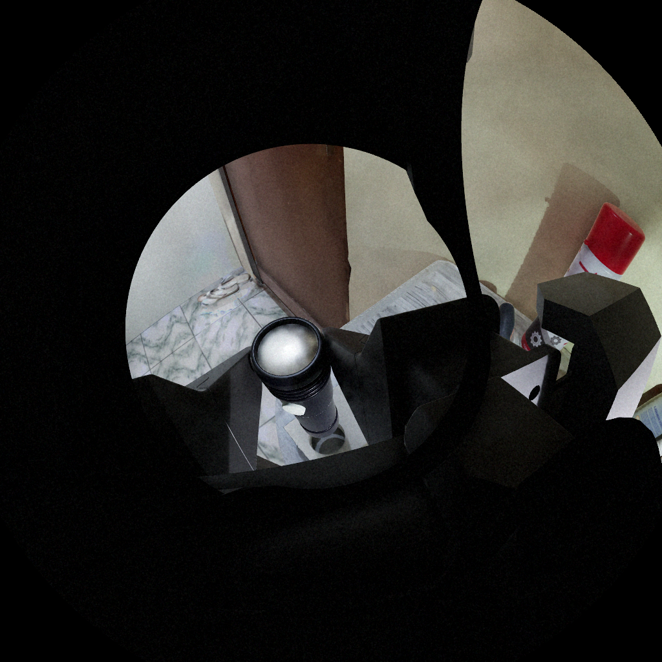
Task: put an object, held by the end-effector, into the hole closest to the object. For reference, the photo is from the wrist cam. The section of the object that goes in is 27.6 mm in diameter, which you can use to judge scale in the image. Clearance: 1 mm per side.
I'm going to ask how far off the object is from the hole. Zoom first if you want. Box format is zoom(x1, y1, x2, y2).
zoom(280, 330, 420, 470)
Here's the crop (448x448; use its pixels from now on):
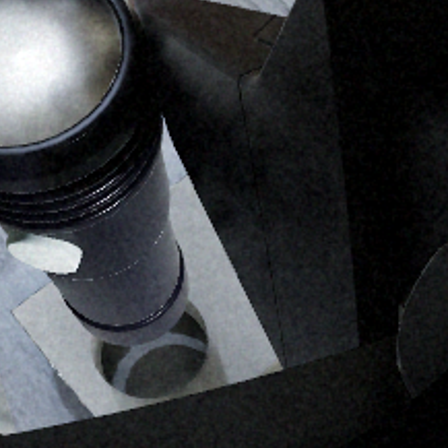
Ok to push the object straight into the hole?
No. Shift the object 3 mm right and 8 mm down in the image. Then push it straight in.
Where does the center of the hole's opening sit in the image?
x=148, y=341
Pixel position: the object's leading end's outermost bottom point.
x=128, y=347
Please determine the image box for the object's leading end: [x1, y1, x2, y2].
[71, 234, 189, 346]
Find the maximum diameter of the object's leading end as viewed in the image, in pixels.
119 px
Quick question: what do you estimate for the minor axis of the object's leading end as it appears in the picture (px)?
111 px
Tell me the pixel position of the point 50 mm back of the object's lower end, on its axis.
x=92, y=213
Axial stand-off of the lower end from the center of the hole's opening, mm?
Can't tell exactly from nearly end-on: roughly 9 to 31 mm. A side view would settle it.
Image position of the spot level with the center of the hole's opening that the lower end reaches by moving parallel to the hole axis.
x=139, y=311
